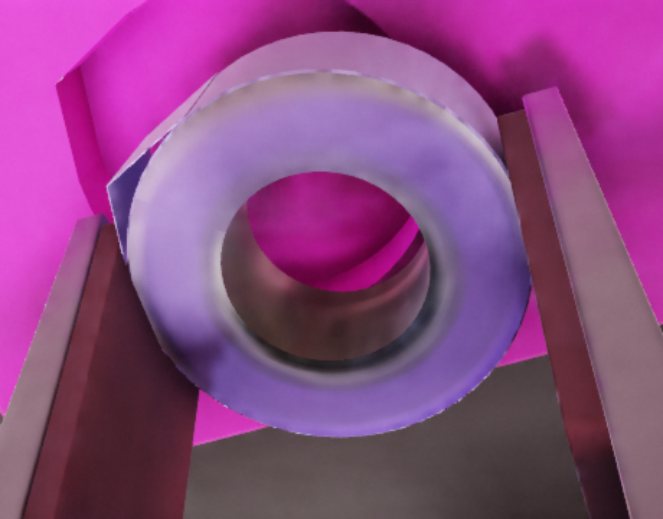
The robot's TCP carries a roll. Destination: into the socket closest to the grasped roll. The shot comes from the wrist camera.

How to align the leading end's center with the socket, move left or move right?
Left
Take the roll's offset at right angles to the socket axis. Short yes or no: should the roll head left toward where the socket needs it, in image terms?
Yes
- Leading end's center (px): [325, 205]
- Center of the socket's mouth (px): [238, 155]
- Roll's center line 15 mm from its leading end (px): [312, 257]
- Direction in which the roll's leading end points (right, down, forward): [0.15, -0.43, 0.89]
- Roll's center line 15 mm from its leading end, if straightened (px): [312, 257]
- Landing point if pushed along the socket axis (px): [332, 179]
